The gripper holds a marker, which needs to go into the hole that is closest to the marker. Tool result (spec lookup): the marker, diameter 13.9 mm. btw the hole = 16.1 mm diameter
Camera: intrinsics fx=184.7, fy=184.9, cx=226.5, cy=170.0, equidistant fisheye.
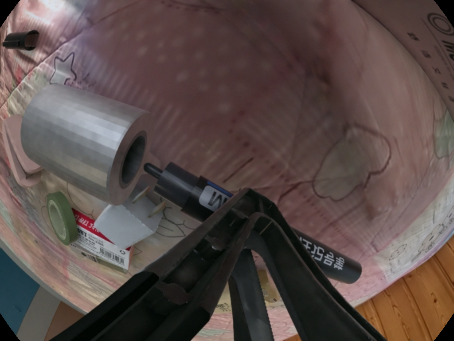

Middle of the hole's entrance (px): [134, 159]
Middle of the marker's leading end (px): [144, 164]
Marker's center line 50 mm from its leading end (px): [268, 234]
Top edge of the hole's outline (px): [143, 136]
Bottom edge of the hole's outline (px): [125, 184]
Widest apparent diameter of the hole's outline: 52 px
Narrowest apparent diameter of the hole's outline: 16 px
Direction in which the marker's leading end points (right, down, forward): [-0.85, -0.51, -0.13]
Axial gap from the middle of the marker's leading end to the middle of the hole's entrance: 2.6 mm
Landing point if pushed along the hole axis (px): [137, 162]
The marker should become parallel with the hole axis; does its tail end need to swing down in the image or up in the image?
Up
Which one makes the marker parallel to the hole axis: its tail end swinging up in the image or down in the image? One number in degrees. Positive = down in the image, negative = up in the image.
-10
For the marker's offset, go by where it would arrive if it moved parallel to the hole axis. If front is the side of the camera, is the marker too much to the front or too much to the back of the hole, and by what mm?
Too much to the back, 4.4 mm.
